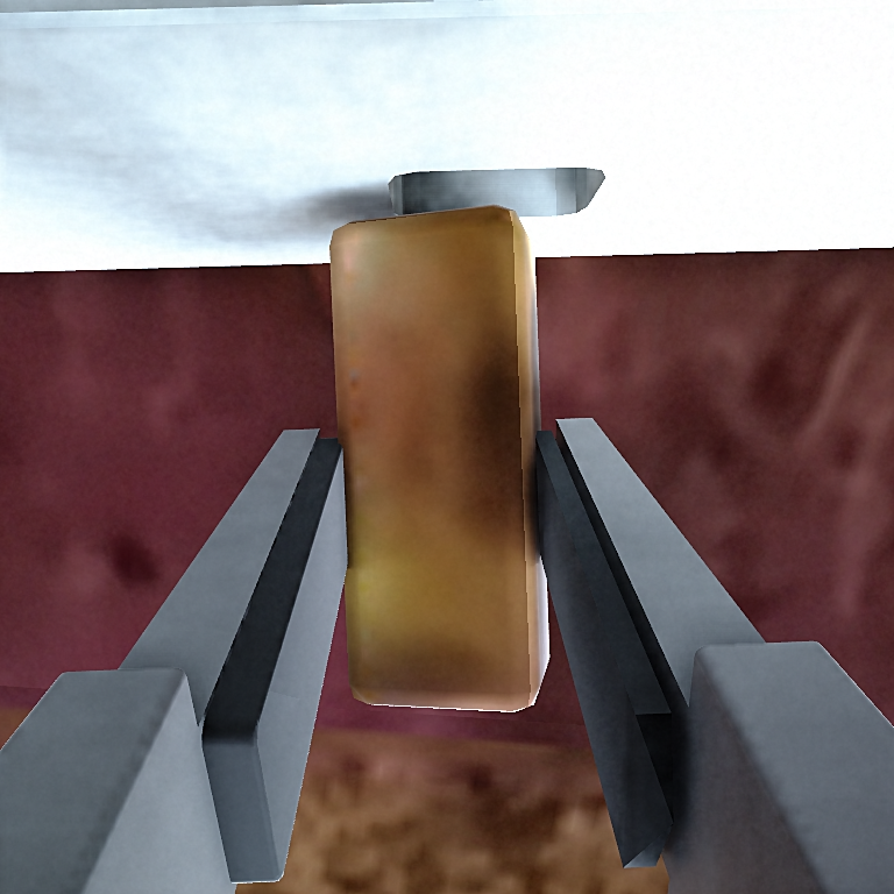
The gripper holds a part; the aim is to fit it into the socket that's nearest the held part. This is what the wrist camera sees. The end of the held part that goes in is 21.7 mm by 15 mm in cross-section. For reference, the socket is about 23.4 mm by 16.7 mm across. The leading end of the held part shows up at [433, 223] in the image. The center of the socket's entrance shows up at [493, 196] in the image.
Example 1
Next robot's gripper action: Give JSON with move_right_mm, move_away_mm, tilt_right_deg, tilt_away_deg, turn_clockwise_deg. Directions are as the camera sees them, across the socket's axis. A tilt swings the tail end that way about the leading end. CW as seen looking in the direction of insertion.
{"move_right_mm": 7.0, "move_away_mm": 0.6, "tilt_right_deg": -1, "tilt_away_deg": -1, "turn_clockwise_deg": 14}
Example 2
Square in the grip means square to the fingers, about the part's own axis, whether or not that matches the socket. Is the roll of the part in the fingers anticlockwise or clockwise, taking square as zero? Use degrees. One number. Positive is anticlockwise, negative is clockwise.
14
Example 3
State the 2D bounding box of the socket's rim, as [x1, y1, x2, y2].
[385, 166, 613, 220]
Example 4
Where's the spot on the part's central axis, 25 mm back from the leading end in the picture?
[442, 444]
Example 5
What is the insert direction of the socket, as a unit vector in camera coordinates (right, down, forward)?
[-0.03, -1.00, -0.02]
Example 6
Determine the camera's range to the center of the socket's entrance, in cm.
8.8 cm
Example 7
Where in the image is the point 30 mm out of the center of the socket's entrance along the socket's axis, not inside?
[501, 459]
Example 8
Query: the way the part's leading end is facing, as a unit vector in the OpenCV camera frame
[-0.04, -1.00, -0.03]
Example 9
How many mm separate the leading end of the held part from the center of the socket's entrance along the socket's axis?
3 mm
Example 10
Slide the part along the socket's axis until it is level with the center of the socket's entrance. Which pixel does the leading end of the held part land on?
[432, 196]
